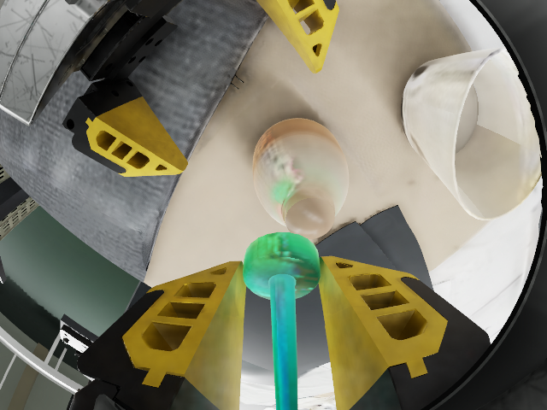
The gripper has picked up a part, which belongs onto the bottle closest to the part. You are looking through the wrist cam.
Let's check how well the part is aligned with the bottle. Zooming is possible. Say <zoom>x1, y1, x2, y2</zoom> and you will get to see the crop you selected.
<zoom>120, 100, 430, 410</zoom>
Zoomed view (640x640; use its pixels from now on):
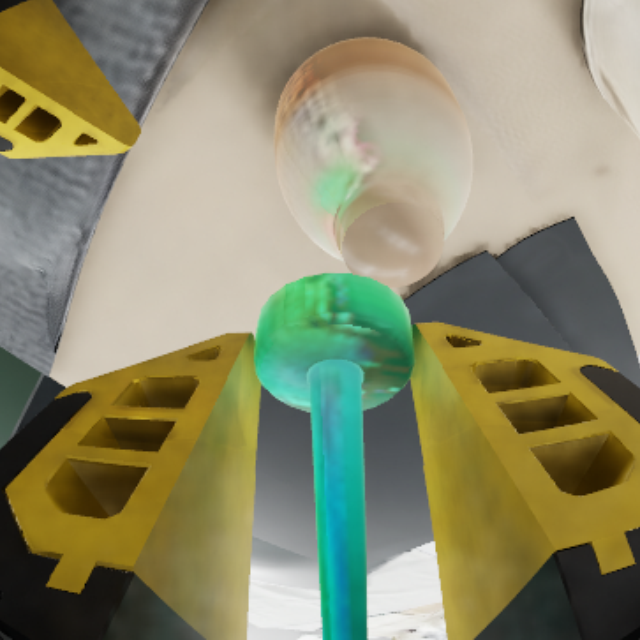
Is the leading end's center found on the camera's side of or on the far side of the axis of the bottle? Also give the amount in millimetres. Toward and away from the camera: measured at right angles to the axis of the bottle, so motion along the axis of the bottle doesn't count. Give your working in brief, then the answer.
Leading end at (334, 327), bottle at (393, 248)
Gap along the axis ≈ 19.4 mm
Pushed straight on, it lands at (332, 272)
Its miss has a component of 17.3 px away from the camera
Scale that way ≈ 3.43 px/mm
Offset = 17.3 / 3.43 = 5.0 mm
So: Far side, 5.0 mm
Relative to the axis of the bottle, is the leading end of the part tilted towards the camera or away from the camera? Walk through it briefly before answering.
Leading end at (334, 327)
50 mm back along its center line: (338, 566)
If it were straight, that would be at (337, 559)
The difference has a component of 7.8 px away from the camera
At about 2.25 px/mm, that's 7.8 / 2.25 = 3.5 mm
Its back end leans asin(3.5 / 50) = 4° that way, so its leading end points towards the camera
So: Towards
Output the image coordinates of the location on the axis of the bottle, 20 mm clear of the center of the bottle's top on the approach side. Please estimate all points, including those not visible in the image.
(404, 303)
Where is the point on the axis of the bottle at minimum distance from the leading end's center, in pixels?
(404, 302)
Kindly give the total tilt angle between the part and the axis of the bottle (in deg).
4°
